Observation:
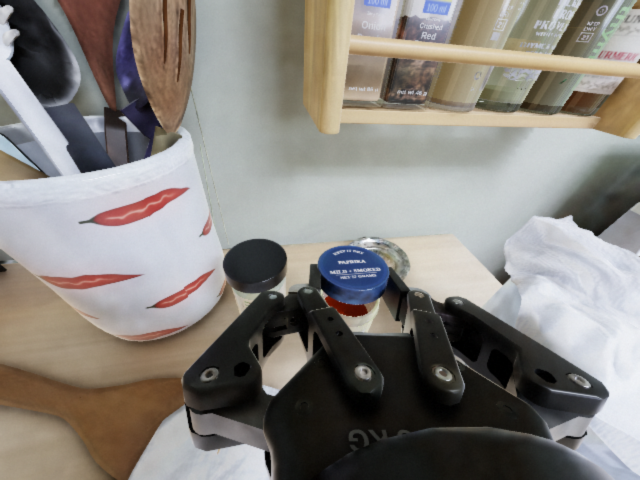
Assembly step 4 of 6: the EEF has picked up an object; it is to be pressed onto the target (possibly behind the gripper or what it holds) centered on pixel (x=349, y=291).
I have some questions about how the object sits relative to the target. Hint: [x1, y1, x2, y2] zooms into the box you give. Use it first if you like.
[270, 220, 400, 350]
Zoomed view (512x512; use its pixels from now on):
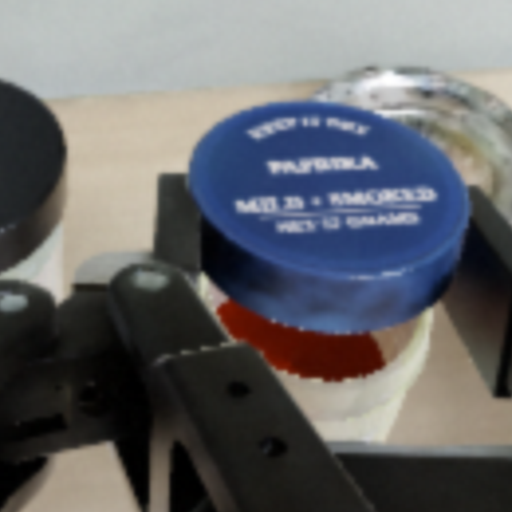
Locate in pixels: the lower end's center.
(318, 228)
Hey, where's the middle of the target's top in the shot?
(315, 280)
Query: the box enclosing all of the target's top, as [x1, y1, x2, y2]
[197, 190, 433, 389]
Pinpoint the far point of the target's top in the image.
(337, 195)
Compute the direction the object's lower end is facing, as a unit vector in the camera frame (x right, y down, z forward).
[-0.05, 0.85, 0.53]
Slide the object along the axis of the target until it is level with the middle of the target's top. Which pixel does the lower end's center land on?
(308, 266)
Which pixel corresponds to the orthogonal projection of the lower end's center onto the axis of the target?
(325, 242)
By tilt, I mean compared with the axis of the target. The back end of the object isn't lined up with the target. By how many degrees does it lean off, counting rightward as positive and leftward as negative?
-4.3°
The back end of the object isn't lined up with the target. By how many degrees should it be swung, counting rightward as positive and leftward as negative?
+4.3°
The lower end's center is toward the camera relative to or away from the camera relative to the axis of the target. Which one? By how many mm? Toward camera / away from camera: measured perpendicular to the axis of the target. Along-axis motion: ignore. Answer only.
Away, 3 mm
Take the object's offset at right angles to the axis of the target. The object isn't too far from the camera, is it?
Yes, it is.
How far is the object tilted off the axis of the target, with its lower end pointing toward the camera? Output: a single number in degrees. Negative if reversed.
8.3
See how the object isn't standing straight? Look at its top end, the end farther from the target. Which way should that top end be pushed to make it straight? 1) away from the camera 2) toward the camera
2
